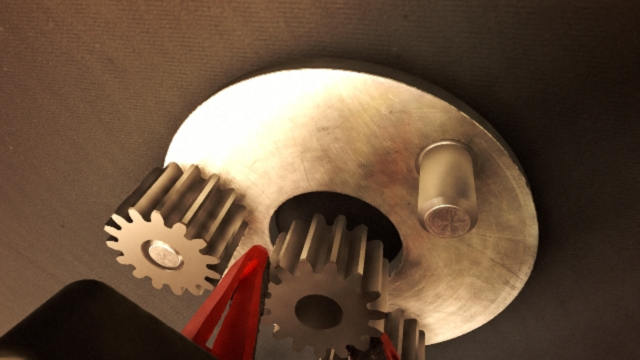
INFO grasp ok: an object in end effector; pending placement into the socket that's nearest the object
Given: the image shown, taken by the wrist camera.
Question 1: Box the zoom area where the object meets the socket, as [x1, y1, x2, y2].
[200, 120, 440, 360]
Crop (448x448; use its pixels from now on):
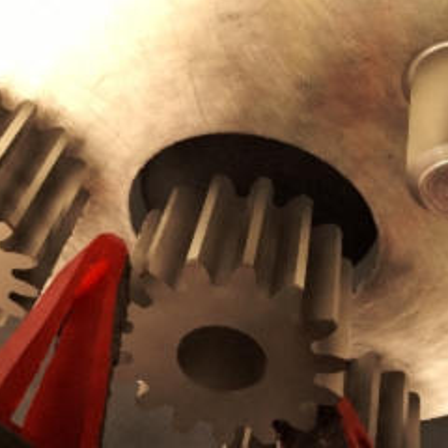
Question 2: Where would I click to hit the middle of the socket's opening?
(249, 232)
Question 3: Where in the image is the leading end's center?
(243, 263)
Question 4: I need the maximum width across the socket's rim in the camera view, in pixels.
254
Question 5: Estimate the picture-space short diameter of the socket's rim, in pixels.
172
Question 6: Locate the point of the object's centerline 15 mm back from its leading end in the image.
(231, 316)
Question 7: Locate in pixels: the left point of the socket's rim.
(128, 198)
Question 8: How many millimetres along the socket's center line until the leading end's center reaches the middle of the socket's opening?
5.5 mm
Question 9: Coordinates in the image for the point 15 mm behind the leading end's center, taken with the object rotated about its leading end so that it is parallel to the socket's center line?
(226, 325)
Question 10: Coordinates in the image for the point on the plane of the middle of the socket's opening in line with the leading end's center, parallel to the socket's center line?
(248, 243)
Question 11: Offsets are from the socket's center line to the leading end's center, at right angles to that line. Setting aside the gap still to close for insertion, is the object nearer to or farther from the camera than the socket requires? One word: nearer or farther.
farther
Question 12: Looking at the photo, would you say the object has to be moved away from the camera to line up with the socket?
No
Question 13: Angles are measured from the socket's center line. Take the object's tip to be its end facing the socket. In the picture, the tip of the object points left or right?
left
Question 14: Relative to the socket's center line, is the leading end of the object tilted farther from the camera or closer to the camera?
farther
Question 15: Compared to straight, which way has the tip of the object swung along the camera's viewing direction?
Away from the camera
